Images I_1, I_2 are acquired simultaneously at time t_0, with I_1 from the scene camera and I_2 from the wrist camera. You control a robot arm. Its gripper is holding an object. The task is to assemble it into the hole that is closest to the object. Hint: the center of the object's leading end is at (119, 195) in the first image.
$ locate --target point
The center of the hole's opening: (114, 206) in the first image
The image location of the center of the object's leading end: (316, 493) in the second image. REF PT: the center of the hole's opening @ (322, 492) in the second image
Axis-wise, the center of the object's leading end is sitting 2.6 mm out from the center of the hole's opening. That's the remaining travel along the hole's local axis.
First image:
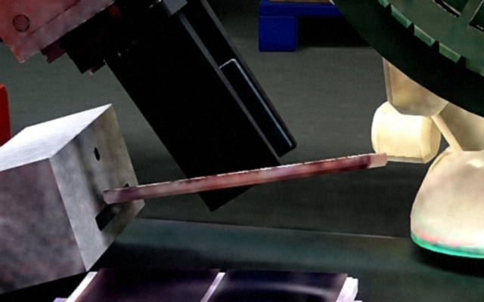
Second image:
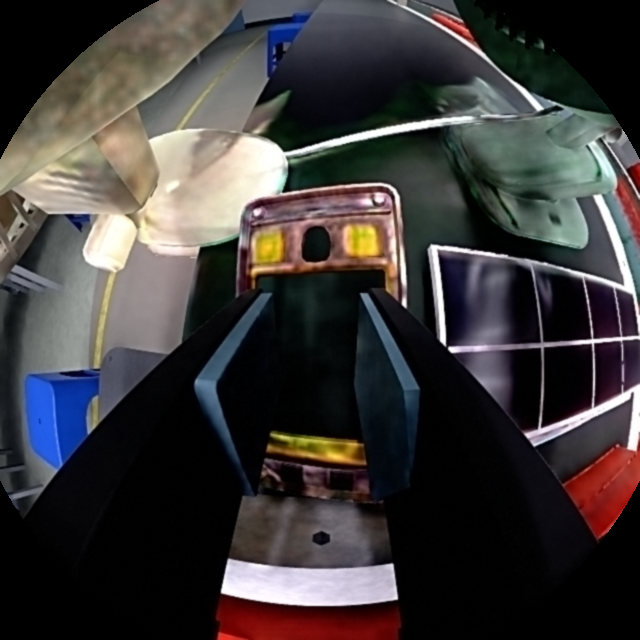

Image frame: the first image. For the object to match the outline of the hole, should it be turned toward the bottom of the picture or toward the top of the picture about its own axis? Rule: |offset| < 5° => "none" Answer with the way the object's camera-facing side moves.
Down
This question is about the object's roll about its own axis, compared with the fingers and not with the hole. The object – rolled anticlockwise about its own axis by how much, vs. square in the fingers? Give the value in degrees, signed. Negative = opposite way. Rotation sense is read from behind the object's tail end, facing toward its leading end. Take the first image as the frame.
-13
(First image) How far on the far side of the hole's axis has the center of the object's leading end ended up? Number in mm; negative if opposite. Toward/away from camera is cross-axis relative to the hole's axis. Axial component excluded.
1.2
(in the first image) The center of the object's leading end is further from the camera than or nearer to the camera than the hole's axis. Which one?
Further
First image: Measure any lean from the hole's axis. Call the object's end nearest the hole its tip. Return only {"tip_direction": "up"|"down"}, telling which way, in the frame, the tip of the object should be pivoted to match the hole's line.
{"tip_direction": "down"}
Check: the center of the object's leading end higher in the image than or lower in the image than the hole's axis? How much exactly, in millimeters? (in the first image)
Higher, 3.4 mm
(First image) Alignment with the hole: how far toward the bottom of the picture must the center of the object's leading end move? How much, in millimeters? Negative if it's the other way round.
3.4
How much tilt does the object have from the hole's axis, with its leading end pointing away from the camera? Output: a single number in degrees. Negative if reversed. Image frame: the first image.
-1
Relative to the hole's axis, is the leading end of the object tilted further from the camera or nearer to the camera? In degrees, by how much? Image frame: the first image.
Nearer, 1°
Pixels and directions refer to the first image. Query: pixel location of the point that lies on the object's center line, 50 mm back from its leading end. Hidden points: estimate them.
(253, 177)
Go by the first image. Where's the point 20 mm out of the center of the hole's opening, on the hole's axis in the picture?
(165, 192)
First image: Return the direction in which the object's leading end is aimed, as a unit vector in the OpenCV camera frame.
[-0.97, 0.14, 0.22]
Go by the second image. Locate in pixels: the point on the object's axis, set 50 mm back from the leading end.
(315, 343)
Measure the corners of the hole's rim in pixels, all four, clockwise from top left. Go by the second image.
(253, 482), (391, 482), (395, 493), (249, 493)
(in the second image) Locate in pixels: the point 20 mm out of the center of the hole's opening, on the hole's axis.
(321, 448)
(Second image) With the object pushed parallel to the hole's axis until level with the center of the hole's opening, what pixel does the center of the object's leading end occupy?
(316, 498)
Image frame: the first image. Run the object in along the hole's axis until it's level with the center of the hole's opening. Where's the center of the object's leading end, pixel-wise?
(112, 197)
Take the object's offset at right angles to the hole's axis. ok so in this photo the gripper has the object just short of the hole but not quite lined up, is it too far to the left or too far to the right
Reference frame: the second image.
too far to the left
